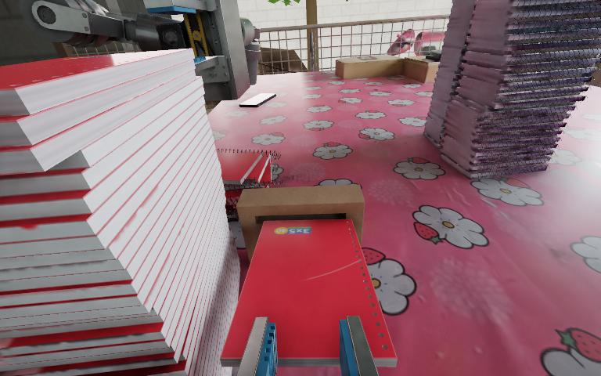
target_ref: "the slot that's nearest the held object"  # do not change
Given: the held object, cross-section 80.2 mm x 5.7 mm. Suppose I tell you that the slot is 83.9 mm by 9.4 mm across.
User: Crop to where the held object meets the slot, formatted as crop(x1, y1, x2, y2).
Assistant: crop(190, 146, 420, 376)
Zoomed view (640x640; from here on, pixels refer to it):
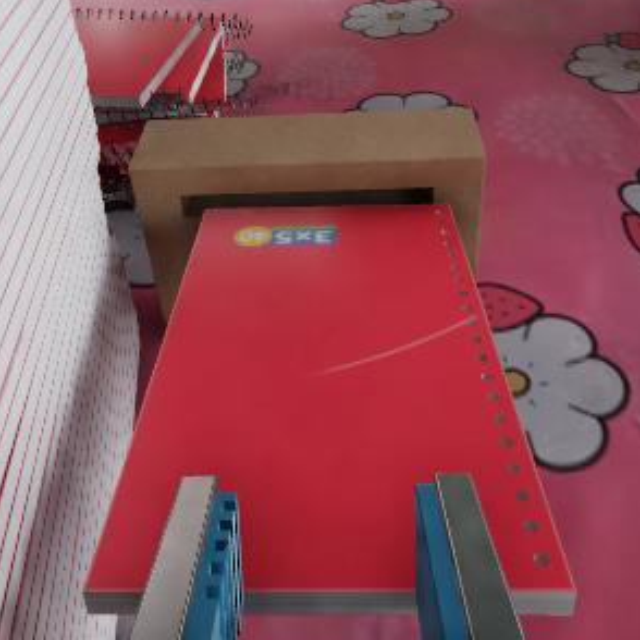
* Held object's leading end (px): [326, 213]
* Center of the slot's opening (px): [306, 202]
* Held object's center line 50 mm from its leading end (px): [326, 307]
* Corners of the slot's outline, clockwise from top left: [179, 195], [434, 187], [433, 209], [183, 217]
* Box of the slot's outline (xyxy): [179, 187, 434, 217]
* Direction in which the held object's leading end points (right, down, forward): [0.03, -0.37, 0.93]
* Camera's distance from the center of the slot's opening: 24.1 cm
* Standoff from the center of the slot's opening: 3.2 mm
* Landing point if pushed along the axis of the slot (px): [326, 207]
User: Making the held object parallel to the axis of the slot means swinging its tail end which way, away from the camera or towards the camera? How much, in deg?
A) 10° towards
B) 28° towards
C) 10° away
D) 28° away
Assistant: C
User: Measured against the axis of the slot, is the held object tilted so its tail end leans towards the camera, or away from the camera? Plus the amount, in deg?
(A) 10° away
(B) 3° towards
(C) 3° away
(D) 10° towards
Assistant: D
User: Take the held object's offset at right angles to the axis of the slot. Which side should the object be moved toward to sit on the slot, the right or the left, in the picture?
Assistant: left
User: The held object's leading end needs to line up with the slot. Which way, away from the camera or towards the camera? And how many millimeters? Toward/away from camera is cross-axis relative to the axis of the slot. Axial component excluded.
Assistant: Towards, 1.9 mm
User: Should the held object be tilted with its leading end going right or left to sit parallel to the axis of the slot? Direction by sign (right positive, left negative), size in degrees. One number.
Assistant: 0
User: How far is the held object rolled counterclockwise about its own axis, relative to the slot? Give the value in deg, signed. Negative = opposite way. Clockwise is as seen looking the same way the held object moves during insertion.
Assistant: -1
